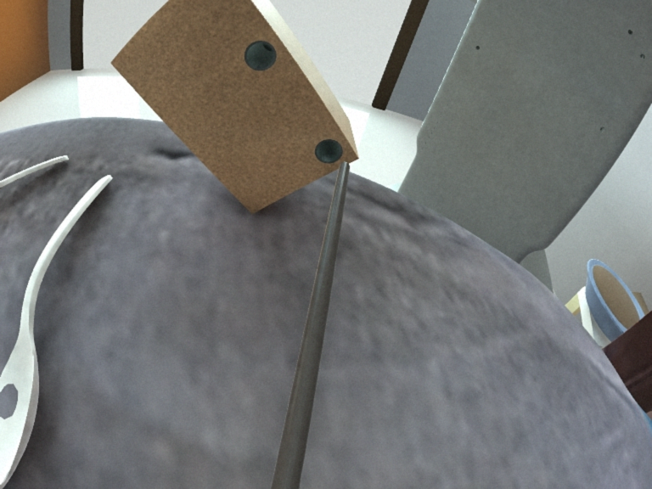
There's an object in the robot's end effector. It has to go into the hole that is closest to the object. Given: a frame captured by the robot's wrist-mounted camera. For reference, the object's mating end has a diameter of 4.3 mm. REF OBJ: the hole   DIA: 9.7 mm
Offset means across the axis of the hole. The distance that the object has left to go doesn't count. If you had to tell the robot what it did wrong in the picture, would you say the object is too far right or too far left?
I'd say it's too far right.
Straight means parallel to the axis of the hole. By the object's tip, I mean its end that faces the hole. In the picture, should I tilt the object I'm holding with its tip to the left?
Yes
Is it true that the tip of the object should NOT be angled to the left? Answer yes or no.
no
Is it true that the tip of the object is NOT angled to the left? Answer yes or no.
yes
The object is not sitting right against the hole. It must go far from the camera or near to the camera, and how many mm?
Far from the camera, by 1.0 mm.
